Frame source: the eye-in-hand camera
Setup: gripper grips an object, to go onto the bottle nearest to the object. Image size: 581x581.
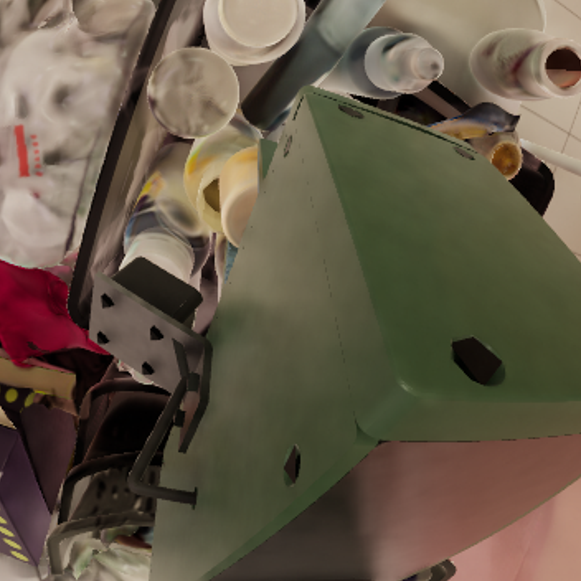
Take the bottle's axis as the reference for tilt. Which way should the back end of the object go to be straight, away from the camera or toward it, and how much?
Toward the camera, 14 degrees.
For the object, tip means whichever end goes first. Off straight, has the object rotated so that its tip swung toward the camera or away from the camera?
Toward the camera
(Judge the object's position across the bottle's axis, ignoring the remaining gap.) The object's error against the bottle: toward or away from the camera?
Toward
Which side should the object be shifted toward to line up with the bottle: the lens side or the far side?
the far side
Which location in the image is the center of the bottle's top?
(229, 205)
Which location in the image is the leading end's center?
(260, 181)
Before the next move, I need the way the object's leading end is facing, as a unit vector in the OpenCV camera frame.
[-0.13, -0.51, 0.85]
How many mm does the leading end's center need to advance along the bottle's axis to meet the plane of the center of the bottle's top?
Can't tell exactly at this size: probably 0 to 21 mm. A closer look would help.
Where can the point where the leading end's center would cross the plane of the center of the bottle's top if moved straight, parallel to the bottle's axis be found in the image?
(259, 177)
